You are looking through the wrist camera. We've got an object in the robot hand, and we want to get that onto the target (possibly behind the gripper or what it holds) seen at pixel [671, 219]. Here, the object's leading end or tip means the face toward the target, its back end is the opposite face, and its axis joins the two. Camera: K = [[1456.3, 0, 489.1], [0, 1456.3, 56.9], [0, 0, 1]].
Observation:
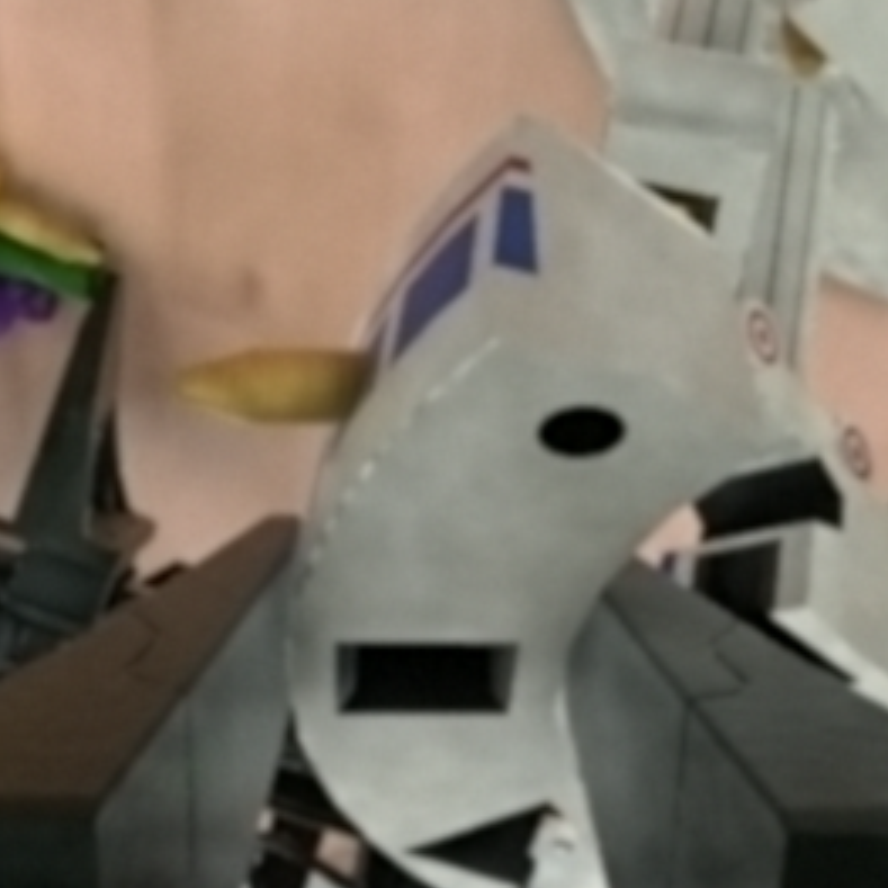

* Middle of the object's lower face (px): (496, 459)
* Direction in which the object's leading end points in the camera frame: [-0.03, -0.64, 0.77]
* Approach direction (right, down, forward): [0.24, -0.61, 0.75]
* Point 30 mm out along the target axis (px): (636, 388)
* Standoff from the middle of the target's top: 43.7 mm
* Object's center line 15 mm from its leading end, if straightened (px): (464, 570)

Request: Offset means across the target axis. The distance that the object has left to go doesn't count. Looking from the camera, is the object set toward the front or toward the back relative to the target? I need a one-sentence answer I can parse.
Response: It is set toward the back.

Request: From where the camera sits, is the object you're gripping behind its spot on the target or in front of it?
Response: Behind

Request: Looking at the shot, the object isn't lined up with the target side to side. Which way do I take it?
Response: Right

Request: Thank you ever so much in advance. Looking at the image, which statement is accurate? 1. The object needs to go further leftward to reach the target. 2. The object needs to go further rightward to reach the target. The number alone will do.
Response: 2

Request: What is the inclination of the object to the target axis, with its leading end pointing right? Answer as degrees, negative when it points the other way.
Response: -15.2

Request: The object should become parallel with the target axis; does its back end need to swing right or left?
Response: Left
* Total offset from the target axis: 14.5 mm
